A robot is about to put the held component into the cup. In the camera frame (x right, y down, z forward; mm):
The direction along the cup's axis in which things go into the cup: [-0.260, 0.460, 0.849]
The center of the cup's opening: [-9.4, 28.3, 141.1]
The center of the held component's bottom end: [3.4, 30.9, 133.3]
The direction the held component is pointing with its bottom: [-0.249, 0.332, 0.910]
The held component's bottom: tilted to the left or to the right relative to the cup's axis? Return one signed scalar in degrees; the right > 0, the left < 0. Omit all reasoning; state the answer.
0.5
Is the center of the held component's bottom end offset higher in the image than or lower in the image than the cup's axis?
lower
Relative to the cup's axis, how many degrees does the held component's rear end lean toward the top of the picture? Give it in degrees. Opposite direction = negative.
-8.2
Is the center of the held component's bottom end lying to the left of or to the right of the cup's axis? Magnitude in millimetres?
right, 11 mm
